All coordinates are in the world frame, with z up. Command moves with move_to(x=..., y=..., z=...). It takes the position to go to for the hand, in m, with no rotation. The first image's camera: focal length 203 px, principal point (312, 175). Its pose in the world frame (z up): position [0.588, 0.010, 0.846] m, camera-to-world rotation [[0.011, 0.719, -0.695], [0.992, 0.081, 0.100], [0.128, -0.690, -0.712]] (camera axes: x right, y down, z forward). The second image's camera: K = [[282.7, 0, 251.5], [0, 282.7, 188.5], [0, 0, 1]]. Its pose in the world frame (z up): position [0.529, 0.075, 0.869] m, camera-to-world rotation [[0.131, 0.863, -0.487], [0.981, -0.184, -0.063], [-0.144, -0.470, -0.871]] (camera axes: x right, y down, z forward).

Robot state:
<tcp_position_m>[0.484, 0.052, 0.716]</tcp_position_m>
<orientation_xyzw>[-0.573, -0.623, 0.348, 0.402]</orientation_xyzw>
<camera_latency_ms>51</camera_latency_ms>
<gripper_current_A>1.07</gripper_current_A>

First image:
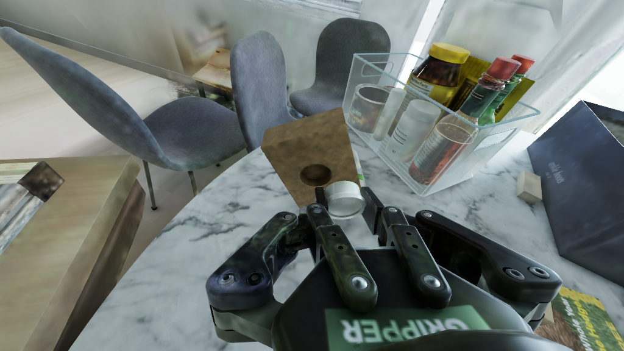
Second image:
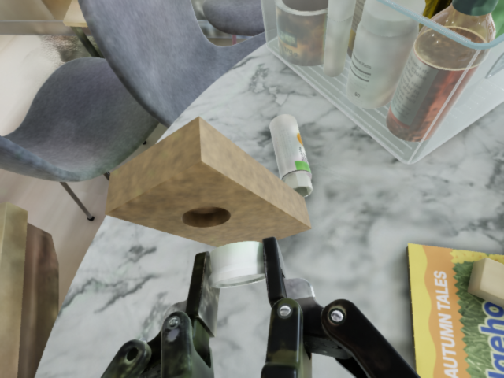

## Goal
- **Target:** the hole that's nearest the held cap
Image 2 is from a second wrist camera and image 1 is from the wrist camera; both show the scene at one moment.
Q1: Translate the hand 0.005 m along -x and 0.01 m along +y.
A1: move_to(x=0.479, y=0.062, z=0.716)
